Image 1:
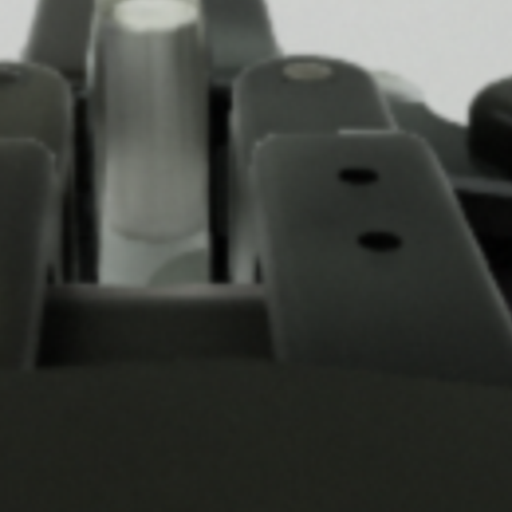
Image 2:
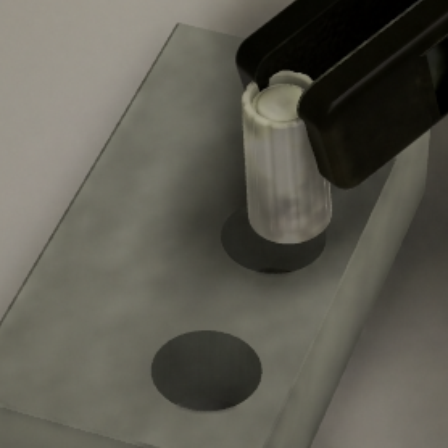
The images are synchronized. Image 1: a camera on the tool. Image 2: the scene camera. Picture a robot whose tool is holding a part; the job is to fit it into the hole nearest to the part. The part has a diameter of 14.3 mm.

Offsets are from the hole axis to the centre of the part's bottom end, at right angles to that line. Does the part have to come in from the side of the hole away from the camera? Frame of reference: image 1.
Yes
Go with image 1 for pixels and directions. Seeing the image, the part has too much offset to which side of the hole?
The left
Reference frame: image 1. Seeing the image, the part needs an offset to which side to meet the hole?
The right
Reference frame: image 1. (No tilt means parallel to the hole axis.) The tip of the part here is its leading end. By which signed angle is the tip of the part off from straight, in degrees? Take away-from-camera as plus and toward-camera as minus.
-5.7°
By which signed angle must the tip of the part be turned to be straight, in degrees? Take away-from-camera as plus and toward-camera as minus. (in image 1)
+5.7°
